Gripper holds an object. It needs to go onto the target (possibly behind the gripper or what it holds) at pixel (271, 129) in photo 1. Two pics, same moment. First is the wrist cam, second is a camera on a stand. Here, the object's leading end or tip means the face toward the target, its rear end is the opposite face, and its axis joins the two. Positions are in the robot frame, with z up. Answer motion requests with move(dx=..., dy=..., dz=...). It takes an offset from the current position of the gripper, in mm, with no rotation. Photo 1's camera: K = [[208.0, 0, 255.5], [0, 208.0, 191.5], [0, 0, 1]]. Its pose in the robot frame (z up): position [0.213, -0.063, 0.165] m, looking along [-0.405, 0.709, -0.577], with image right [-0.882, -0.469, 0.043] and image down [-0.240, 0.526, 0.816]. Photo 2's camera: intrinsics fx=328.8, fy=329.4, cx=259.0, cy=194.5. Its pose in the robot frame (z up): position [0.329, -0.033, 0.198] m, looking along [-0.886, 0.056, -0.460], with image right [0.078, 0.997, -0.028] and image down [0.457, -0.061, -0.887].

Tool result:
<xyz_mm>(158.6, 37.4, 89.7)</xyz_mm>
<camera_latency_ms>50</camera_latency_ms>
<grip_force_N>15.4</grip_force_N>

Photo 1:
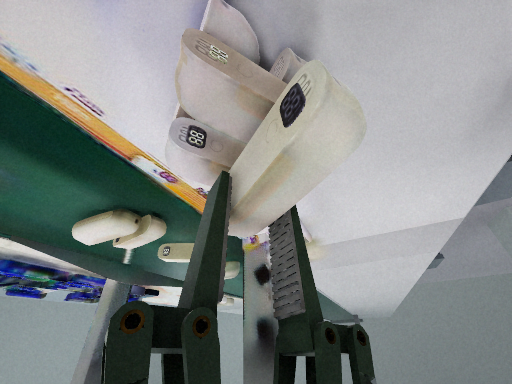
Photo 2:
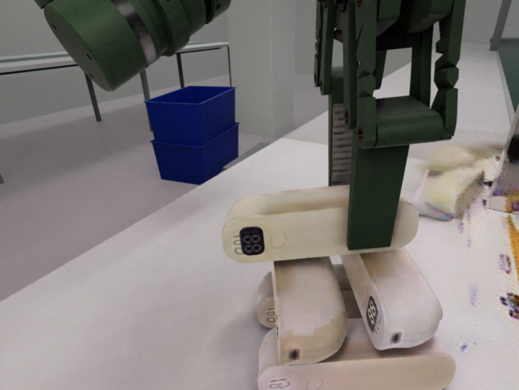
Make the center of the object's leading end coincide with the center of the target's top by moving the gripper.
move(dx=3.1, dy=-13.1, dz=-7.3)
